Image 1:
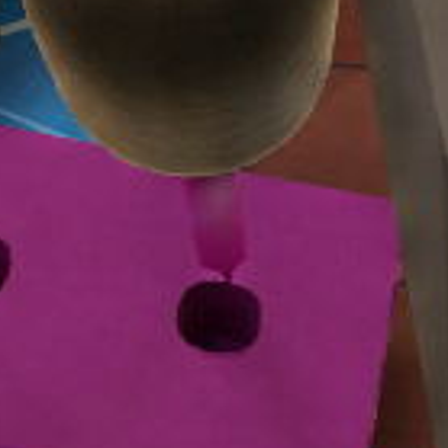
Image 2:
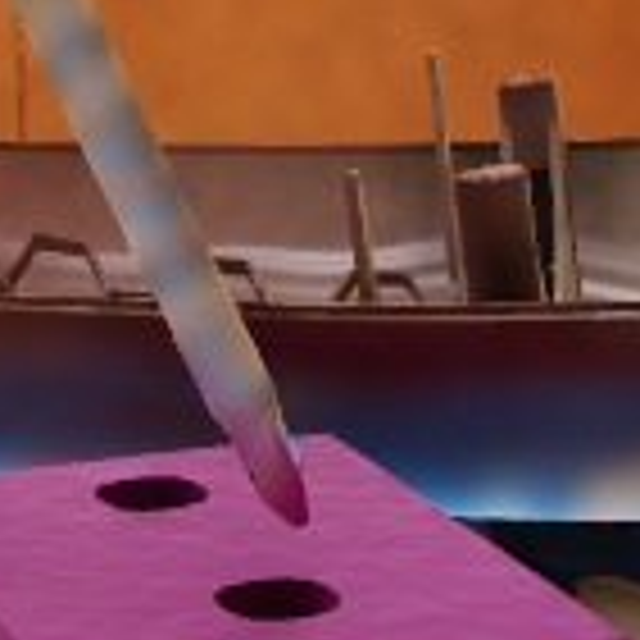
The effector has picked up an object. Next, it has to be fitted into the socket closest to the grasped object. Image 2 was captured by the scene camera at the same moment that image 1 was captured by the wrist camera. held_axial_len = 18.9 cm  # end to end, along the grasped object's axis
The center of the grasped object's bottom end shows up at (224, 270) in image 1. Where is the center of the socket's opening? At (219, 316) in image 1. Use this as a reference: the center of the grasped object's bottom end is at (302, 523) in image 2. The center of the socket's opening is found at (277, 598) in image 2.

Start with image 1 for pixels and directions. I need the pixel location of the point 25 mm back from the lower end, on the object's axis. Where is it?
(216, 215)
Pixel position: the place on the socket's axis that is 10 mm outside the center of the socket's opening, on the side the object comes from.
(222, 257)
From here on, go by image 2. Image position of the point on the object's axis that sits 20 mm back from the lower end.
(188, 287)
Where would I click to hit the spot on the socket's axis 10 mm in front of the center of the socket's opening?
(276, 463)
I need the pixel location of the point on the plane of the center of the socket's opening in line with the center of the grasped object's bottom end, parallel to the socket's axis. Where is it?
(302, 595)
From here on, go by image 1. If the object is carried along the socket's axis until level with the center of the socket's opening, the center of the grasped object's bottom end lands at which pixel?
(222, 301)
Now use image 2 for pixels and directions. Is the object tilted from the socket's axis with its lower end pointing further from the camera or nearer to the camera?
Further
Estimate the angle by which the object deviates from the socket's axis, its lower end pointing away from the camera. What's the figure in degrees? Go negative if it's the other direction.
11
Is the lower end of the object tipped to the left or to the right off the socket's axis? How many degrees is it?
23 degrees right
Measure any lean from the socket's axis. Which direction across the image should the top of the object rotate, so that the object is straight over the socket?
Right
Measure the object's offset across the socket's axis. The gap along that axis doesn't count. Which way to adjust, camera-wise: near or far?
Near.
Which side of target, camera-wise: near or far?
Far.
